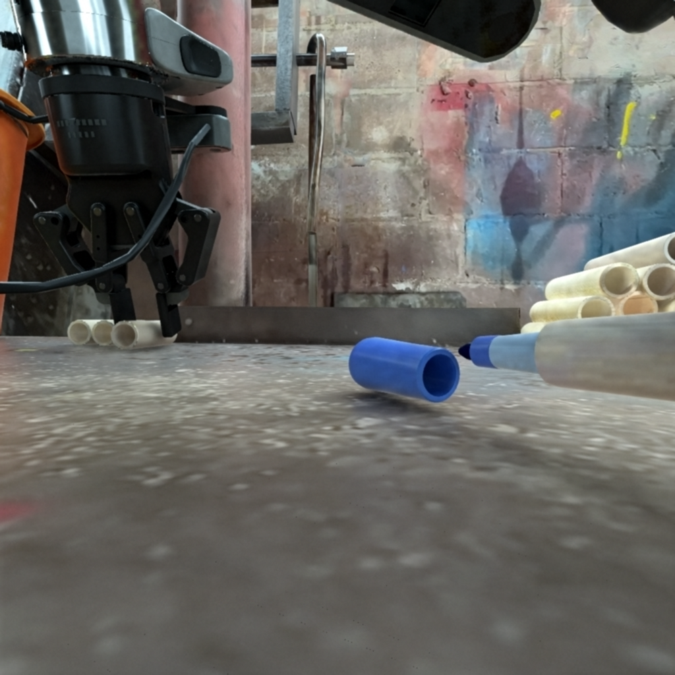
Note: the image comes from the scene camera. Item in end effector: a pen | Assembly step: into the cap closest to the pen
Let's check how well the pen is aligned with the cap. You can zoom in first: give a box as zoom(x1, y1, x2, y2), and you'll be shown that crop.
zoom(420, 260, 600, 440)
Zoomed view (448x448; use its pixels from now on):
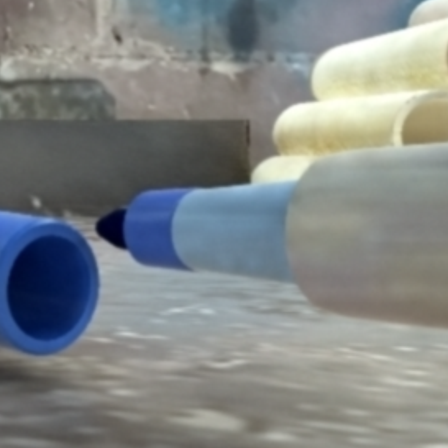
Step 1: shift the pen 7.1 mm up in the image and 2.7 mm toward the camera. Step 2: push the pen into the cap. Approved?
No. That move goes the wrong way. Tilt the pen's tail end 3.1 deg down in the image, pivoting on its leading end. Shift the pen 7.1 mm down in the image and 2.7 mm toward the camera. Then slide it straight in.
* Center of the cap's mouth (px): [49, 288]
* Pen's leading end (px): [100, 227]
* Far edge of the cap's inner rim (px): [90, 292]
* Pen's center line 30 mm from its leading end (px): [369, 234]
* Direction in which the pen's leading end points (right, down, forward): [-0.47, 0.01, 0.88]
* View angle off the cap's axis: 40.7 deg
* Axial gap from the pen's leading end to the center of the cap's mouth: 3.5 mm
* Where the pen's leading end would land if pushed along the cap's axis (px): [77, 225]
